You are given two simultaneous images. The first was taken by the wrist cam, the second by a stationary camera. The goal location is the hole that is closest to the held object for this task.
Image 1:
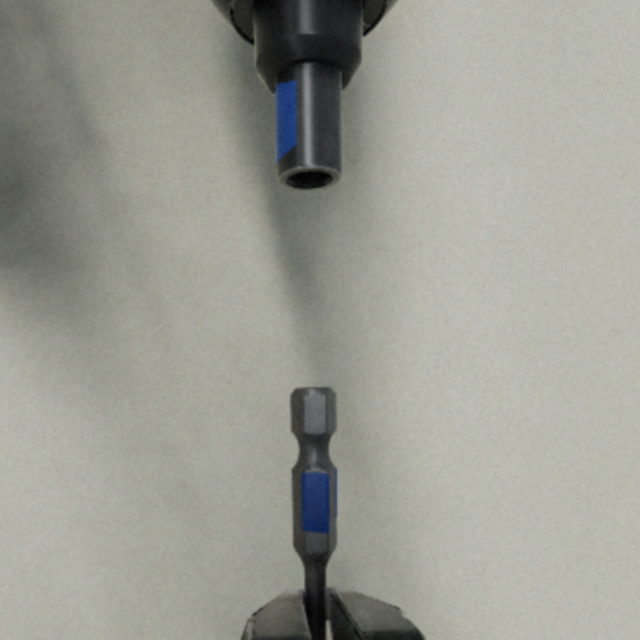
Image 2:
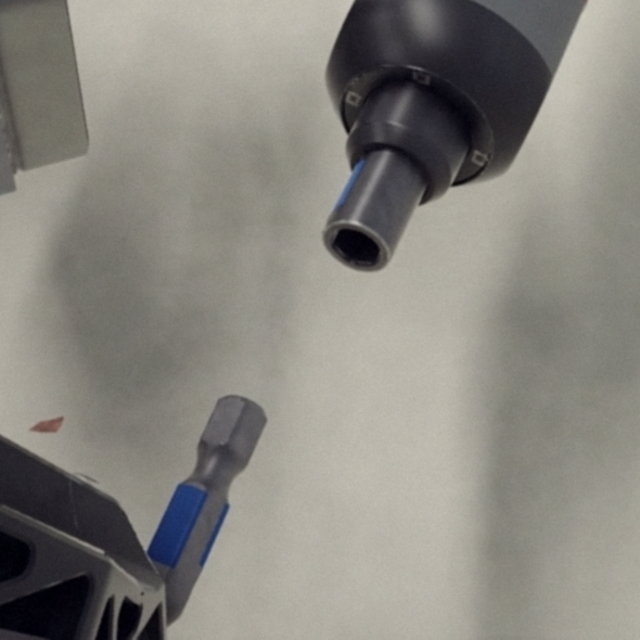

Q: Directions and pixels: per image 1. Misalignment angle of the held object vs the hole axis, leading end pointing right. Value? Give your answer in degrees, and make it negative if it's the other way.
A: 0

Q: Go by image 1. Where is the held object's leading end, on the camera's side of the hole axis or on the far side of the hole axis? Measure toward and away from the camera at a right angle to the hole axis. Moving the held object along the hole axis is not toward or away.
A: Camera's side

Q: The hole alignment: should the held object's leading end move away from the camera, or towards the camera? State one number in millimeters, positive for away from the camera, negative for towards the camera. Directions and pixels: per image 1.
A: 6

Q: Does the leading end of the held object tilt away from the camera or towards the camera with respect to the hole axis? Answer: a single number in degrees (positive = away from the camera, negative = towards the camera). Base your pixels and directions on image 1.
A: -4
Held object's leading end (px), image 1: [313, 387]
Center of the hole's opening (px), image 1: [309, 180]
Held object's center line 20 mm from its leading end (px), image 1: [314, 513]
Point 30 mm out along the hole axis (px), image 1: [311, 373]
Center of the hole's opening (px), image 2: [355, 247]
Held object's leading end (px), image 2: [244, 407]
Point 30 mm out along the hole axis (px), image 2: [268, 421]
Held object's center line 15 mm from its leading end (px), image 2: [194, 517]
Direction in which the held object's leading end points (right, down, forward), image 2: [0.30, -0.76, 0.58]
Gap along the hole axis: 32 mm
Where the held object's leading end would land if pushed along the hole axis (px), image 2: [343, 216]
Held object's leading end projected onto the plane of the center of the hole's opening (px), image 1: [311, 164]

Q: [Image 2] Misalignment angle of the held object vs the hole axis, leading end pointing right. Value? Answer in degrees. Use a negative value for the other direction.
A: -3
